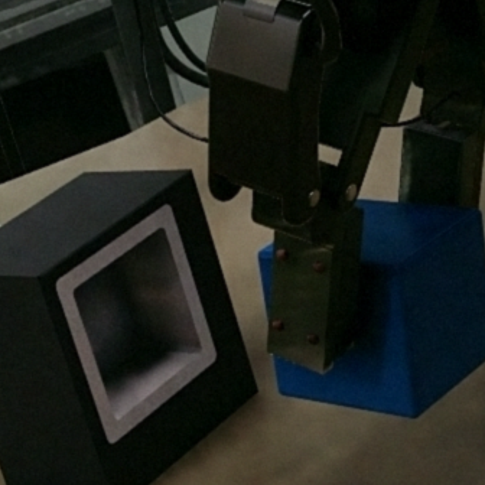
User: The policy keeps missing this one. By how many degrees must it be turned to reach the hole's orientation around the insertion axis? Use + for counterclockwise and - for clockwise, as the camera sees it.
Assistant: 5°

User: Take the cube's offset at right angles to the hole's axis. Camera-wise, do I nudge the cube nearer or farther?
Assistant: farther

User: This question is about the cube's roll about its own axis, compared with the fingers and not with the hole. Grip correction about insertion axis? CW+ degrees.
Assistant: -2°

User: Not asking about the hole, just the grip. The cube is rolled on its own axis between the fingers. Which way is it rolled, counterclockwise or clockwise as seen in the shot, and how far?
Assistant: Clockwise, 2°

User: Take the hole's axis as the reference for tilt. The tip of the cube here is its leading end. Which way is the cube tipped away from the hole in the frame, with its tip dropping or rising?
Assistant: rising

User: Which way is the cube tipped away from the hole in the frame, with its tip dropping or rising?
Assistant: rising

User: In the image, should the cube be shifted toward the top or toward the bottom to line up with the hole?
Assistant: Toward the bottom

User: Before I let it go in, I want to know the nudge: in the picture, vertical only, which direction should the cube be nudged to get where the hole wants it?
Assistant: Down

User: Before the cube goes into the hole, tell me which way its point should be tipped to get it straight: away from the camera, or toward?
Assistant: Away

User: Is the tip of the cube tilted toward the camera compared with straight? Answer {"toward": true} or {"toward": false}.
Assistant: {"toward": true}
